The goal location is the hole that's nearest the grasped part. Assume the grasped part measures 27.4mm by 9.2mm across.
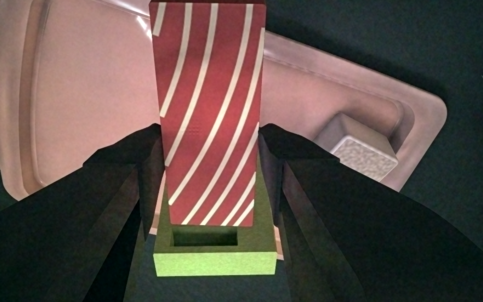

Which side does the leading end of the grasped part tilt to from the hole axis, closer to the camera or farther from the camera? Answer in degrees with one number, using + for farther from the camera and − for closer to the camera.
-3.3
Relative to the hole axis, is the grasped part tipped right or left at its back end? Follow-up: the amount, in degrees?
0.8° right
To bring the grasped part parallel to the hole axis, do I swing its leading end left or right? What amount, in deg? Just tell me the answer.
0.8° right
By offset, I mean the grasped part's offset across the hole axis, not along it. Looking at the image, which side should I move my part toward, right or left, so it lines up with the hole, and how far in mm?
Left, 3.4 mm
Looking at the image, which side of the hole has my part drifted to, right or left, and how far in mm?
Right, 3.4 mm
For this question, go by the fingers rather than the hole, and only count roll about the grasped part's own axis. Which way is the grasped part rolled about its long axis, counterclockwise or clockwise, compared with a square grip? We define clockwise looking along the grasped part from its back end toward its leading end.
clockwise
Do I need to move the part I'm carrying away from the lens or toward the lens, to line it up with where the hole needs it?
I need to move it away from the lens.
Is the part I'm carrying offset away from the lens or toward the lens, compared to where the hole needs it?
It's offset toward the lens.
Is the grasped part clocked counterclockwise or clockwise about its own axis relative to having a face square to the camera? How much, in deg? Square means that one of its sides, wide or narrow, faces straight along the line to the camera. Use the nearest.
3.4° clockwise
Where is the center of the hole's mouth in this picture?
(204, 236)
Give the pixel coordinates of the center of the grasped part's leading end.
(212, 216)
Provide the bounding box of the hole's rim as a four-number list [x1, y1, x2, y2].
[169, 226, 237, 246]
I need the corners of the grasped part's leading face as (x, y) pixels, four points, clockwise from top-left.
(174, 206), (251, 207), (252, 226), (170, 225)
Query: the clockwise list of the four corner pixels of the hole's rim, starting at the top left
(172, 226), (237, 226), (237, 245), (169, 246)
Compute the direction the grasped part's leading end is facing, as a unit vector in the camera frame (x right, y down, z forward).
[-0.03, 0.81, 0.58]
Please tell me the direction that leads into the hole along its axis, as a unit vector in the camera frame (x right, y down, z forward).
[-0.02, 0.78, 0.63]
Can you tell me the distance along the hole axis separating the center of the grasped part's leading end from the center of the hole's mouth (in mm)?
33.5
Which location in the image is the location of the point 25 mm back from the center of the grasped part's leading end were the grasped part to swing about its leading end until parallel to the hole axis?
(210, 161)
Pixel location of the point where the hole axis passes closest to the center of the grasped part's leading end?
(201, 179)
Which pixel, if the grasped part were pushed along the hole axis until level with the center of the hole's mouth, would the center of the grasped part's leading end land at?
(214, 273)
